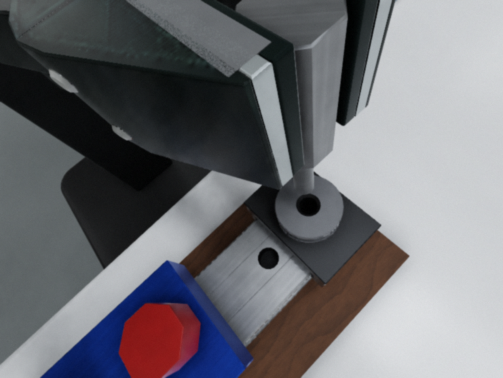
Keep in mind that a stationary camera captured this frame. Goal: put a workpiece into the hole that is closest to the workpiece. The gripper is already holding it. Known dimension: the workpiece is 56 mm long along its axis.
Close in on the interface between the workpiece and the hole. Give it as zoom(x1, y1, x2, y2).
zoom(260, 110, 360, 210)
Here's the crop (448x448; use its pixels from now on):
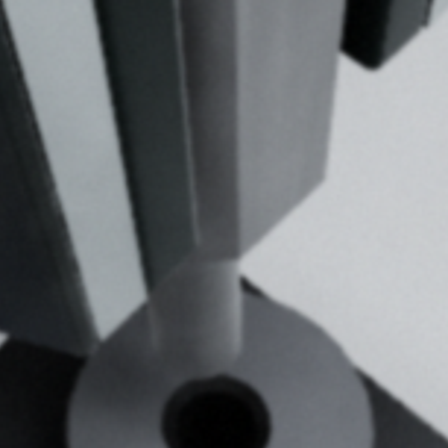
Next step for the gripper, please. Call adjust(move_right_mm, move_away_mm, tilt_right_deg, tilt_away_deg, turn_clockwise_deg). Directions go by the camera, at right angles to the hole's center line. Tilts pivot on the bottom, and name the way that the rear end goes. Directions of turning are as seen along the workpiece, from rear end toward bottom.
adjust(1.4, -1.5, 2, 0, 0)
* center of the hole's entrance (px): (215, 424)
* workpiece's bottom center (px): (197, 344)
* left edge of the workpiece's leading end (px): (154, 344)
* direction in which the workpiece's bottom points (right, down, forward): [0.22, 0.39, 0.90]
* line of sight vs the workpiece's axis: 23°
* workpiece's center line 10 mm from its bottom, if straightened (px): (197, 281)
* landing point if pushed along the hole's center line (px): (197, 406)
